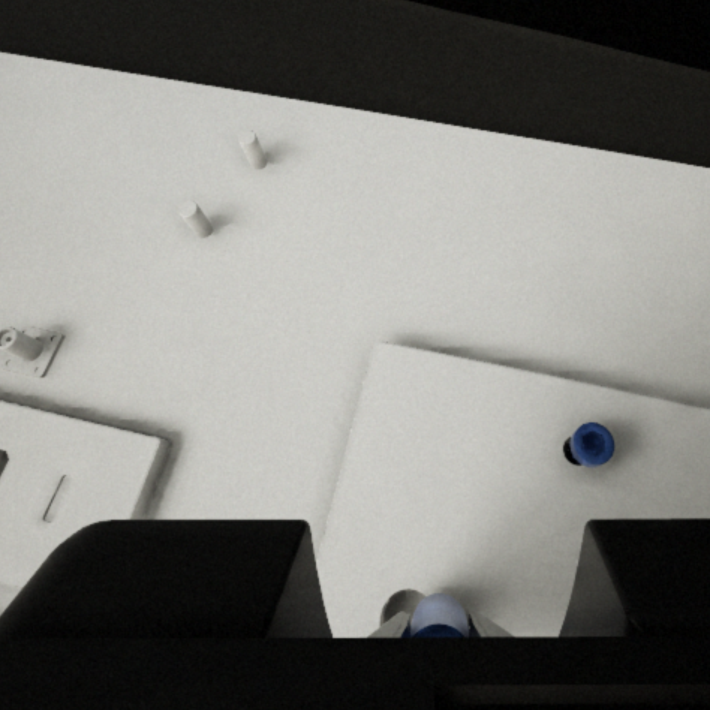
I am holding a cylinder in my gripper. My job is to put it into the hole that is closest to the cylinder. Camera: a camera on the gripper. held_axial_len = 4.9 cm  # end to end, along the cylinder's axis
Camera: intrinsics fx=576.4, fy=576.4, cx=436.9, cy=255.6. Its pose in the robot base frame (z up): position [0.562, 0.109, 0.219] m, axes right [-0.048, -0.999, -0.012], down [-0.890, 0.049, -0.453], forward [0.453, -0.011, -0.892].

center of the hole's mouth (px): [408, 622]
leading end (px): [440, 624]
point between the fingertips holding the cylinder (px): [437, 628]
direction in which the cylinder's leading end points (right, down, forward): [0.01, 0.40, 0.92]
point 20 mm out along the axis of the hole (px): [403, 631]
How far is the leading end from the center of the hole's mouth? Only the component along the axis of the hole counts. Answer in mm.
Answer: Hard to tell when looking along the axis: about 0 to 15 mm. A side view would help.
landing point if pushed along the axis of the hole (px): [440, 622]
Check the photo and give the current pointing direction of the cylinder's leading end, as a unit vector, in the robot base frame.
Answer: [0.06, 0.00, -1.00]
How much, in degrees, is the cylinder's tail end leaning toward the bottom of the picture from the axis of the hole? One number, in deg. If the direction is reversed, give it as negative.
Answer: 3.4
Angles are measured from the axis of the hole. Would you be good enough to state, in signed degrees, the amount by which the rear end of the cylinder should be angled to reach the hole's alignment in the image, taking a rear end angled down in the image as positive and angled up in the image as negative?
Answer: -3.4°
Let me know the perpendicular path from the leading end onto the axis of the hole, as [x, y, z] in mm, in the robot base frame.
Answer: [0.6, 9.3, 0.0]
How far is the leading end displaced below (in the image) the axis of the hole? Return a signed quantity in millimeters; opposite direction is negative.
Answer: 0
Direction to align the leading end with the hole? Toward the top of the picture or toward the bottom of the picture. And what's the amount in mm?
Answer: 0 mm
